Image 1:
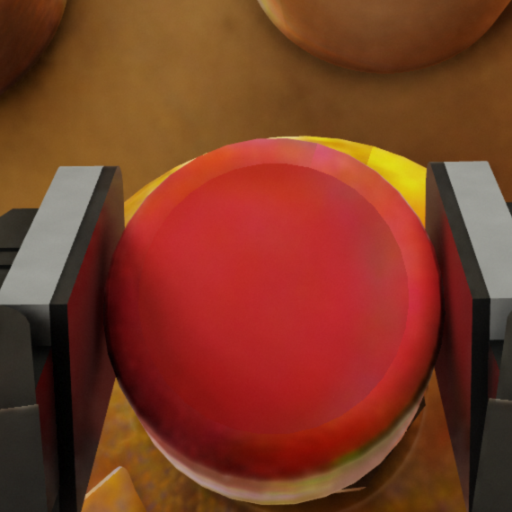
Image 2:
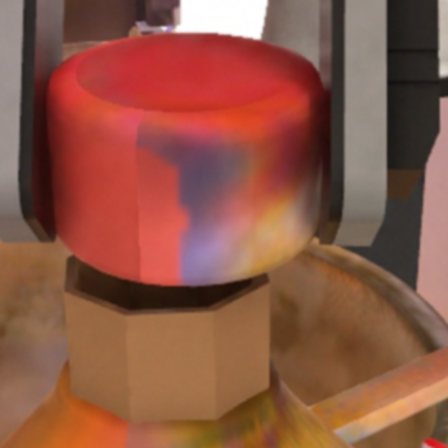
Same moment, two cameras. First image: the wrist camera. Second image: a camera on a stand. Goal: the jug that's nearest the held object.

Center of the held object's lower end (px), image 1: [276, 341]
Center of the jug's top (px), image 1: [305, 368]
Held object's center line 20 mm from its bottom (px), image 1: [274, 296]
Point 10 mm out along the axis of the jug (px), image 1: [306, 358]
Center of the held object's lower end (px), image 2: [187, 223]
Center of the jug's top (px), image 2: [165, 268]
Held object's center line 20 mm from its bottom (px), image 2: [184, 84]
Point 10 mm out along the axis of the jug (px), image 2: [163, 202]
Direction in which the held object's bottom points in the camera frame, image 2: [0.01, 0.85, 0.53]
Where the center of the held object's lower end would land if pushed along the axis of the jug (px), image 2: [188, 275]
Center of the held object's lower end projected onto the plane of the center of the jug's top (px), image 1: [277, 349]

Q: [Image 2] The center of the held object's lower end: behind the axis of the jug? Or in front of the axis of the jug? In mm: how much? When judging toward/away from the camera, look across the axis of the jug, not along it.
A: In front, 2.5 mm

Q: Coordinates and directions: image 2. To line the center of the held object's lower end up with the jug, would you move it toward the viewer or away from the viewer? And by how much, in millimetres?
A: Away, 2.5 mm

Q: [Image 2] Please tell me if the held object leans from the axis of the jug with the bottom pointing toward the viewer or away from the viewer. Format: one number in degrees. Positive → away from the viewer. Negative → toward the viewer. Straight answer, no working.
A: 6

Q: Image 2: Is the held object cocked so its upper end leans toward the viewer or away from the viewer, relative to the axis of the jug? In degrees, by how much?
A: Toward, 6 deg

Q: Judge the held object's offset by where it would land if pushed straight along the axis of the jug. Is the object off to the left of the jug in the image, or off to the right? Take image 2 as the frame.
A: It's off to the right.

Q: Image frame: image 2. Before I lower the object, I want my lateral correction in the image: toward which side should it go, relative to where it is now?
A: The left.

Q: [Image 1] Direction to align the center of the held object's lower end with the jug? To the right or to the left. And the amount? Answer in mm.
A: Right, 3.4 mm
